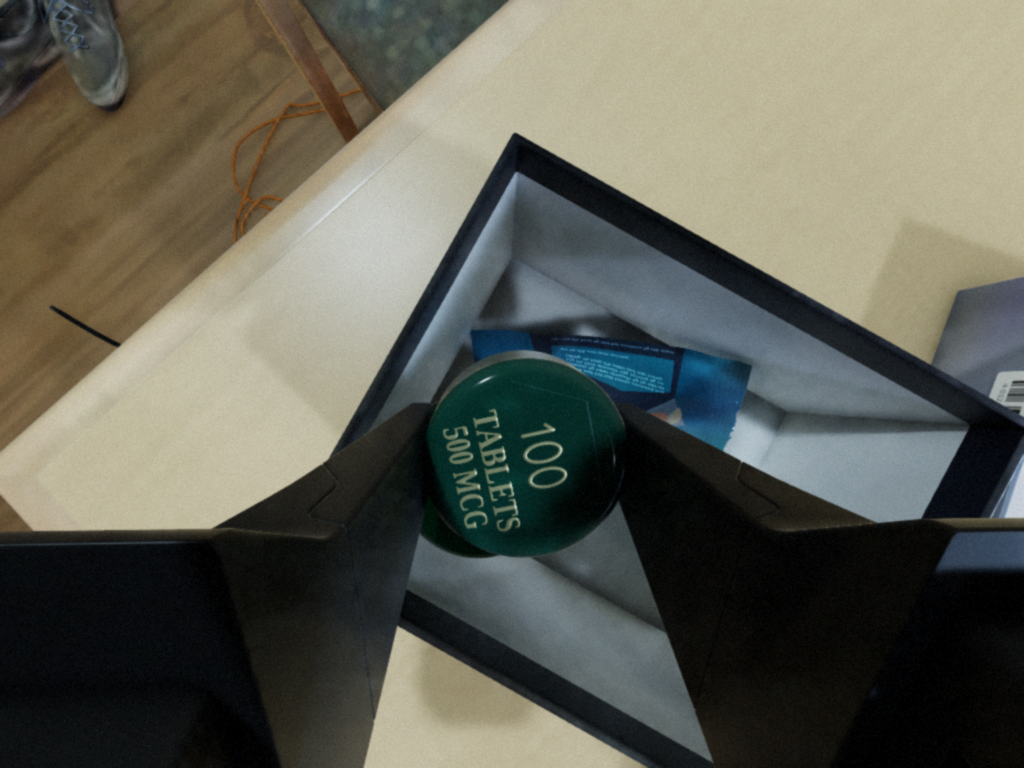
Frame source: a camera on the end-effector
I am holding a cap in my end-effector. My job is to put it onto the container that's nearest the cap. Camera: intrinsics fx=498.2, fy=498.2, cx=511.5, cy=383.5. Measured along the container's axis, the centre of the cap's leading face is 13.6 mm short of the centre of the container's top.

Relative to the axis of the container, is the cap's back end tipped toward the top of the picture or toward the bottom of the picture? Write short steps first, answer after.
Leading end at (520, 437)
10 mm back along its center line: (524, 451)
If it were straight, that would be at (522, 442)
The difference has a component of 9.5 px toward the bottom of the picture
At about 4.93 px/mm, that's 9.5 / 4.93 = 1.9 mm
Its back end leans asin(1.9 / 10) = 11° that way, so its leading end points toward the top of the picture
=> Down
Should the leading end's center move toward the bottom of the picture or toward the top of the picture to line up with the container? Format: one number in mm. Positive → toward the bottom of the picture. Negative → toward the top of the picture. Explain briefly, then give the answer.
Leading end at (520, 437), container at (473, 492)
Gap along the axis ≈ 13.6 mm
Pushed straight on, it lands at (518, 432)
Its miss has a component of 59.4 px toward the top of the picture
Scale that way ≈ 4.01 px/mm
Offset = 59.4 / 4.01 = 14.8 mm
=> 14.8
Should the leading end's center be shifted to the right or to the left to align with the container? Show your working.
Leading end at (520, 437), container at (473, 492)
Gap along the axis ≈ 13.6 mm
Pushed straight on, it lands at (518, 432)
Its miss has a component of 45.6 px to the right
Scale that way ≈ 4.0 px/mm
Offset = 45.6 / 4.0 = 11.4 mm
=> Left
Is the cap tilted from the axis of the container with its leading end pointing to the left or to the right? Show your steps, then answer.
Leading end at (520, 437)
10 mm back along its center line: (524, 451)
If it were straight, that would be at (522, 442)
The difference has a component of 2.0 px to the right
At about 4.92 px/mm, that's 2.0 / 4.92 = 0.4 mm
Its back end leans asin(0.4 / 10) = 2° that way, so its leading end points to the left
=> Left
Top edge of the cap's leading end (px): (522, 349)
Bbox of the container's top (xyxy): [411, 430, 535, 554]
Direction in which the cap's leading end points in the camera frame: [-0.06, -0.18, 0.98]
